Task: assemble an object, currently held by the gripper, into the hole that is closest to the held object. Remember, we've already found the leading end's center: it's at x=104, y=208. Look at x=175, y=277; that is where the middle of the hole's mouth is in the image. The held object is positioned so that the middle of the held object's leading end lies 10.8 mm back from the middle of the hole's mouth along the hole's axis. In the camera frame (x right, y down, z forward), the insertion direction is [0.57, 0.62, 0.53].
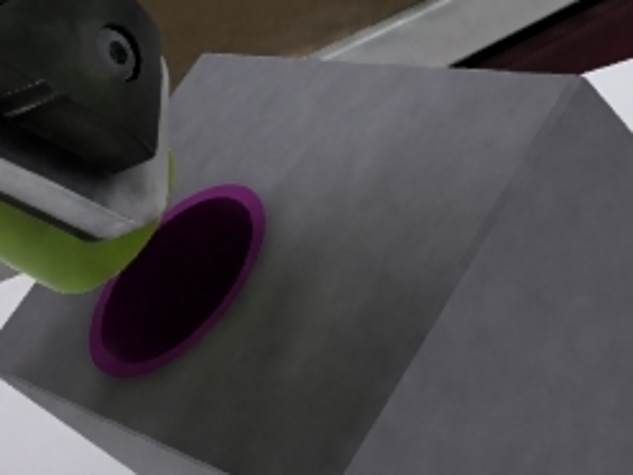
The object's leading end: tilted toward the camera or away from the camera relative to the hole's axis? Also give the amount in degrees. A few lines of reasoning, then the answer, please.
If it were straight, the object would be seen about 65° from end-on
It's seen about 56° from end-on
Its back end leans 65 - 56 = 9° toward the camera, so its leading end points away from the camera
Answer: Away, 9°
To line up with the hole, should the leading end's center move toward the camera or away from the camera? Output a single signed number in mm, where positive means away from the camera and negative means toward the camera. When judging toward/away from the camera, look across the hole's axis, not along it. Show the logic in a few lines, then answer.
Leading end at x=104, y=208, hole at x=175, y=277
Gap along the axis ≈ 10.8 mm
Pushed straight in, it lands at x=174, y=266
Its miss has a component of 7.8 px away from the camera
Scale that way ≈ 4.48 px/mm
Offset = 7.8 / 4.48 = 1.7 mm
Answer: -1.7
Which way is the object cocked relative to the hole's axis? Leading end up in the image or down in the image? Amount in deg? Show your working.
Leading end at x=104, y=208
10 mm back along its center line: x=33, y=164
If it were straight, that would be at x=35, y=151
The difference has a component of 11.5 px down in the image
At about 10.2 px/mm, that's 11.5 / 10.2 = 1.1 mm
Its back end leans asin(1.1 / 10) = 6° that way, so its leading end points up in the image
Answer: Up, 6°
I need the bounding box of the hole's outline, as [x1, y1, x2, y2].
[101, 197, 252, 363]
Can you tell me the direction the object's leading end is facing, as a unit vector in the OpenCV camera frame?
[0.55, 0.49, 0.68]
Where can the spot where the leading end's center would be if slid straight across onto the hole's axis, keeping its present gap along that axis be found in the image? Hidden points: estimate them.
x=104, y=219
